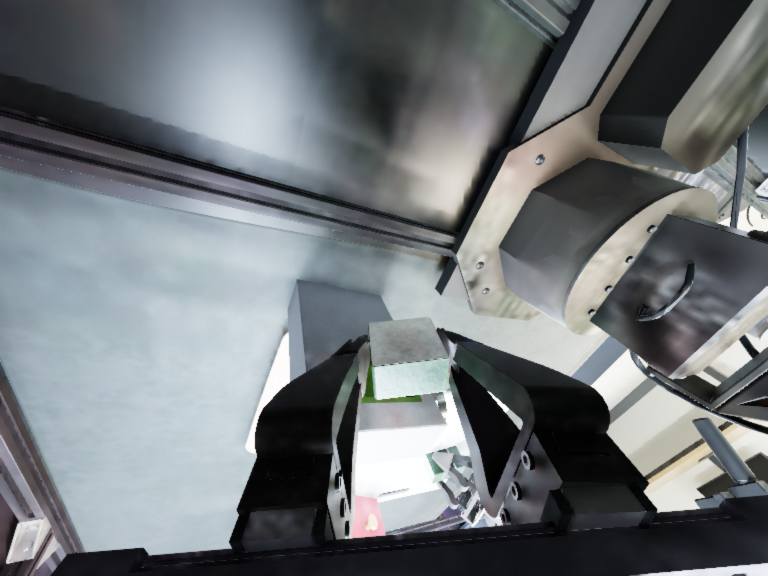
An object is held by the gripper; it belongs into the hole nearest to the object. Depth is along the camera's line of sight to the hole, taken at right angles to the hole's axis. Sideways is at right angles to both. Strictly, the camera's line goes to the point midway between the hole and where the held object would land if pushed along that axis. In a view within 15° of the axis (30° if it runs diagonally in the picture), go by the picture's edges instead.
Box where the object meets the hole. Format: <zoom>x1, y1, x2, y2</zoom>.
<zoom>300, 230, 600, 530</zoom>
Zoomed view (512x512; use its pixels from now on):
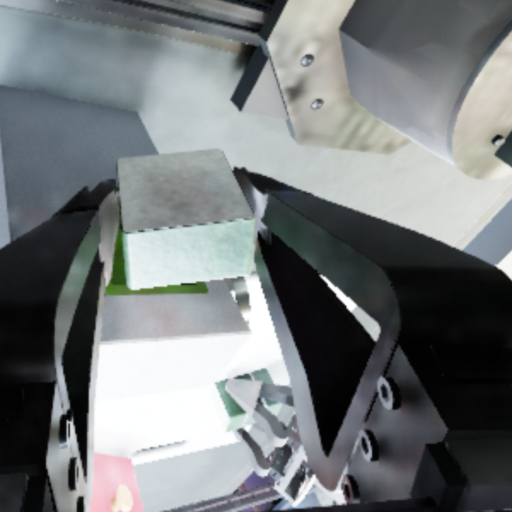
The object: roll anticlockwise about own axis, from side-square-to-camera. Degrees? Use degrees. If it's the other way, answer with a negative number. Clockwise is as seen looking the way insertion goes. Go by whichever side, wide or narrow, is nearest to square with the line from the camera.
9
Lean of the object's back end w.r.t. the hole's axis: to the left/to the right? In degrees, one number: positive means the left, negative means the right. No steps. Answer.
26
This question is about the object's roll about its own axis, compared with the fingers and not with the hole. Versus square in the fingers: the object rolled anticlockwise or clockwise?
Anticlockwise
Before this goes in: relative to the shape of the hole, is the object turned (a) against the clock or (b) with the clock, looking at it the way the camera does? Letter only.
b
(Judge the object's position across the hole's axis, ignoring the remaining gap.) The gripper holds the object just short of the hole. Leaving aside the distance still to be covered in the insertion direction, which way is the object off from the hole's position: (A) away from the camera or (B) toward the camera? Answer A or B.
B
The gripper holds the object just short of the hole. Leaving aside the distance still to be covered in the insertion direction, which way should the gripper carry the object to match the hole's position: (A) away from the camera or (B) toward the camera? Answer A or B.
A
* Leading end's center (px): [179, 239]
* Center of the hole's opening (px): [141, 243]
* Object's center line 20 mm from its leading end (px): [177, 187]
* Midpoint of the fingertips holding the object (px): [175, 180]
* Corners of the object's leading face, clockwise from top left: [120, 208], [220, 197], [253, 277], [127, 292]
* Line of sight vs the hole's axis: 50°
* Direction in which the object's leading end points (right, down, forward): [0.06, 0.91, 0.41]
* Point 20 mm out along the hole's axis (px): [162, 207]
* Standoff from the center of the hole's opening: 30 mm
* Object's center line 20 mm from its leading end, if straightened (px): [208, 193]
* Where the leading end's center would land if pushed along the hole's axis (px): [142, 297]
